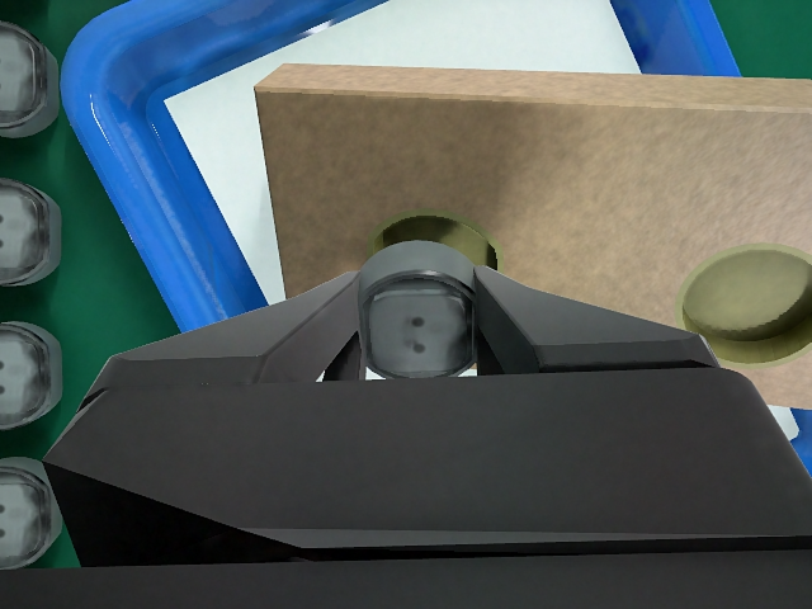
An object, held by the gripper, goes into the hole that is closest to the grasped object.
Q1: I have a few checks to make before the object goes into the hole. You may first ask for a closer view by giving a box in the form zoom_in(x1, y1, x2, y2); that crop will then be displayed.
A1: zoom_in(260, 80, 600, 420)
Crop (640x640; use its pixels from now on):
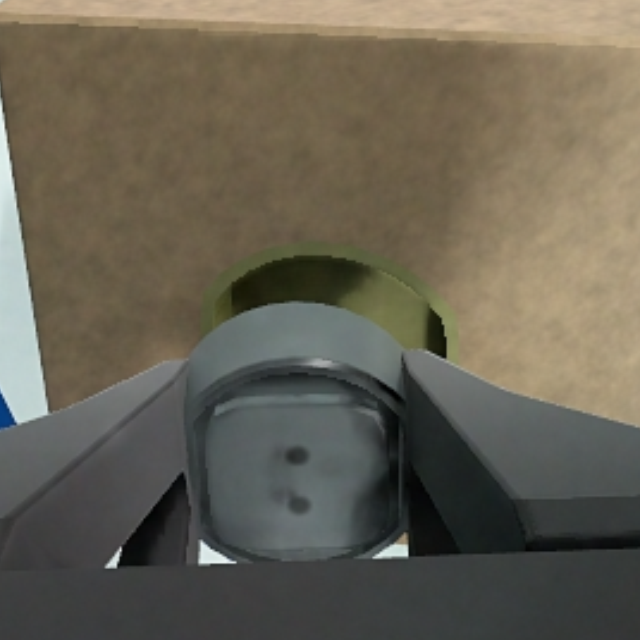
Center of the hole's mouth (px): (328, 374)

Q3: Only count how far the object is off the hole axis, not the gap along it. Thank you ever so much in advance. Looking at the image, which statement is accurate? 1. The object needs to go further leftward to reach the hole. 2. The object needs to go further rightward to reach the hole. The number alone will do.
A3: 2

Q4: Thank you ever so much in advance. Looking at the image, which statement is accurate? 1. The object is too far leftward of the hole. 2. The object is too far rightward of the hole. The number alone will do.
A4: 1
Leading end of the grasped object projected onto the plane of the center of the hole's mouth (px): (327, 339)
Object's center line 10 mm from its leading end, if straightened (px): (277, 457)
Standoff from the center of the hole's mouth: 15.3 mm
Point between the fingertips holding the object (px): (298, 409)

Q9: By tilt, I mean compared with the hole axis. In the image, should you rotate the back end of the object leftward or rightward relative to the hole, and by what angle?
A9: Leftward, 12.5°
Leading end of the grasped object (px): (298, 407)

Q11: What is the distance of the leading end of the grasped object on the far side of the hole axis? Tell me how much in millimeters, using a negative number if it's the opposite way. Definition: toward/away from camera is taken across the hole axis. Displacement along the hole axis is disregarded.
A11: -4.7
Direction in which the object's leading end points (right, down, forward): [0.02, -0.56, 0.83]
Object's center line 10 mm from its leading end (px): (298, 459)
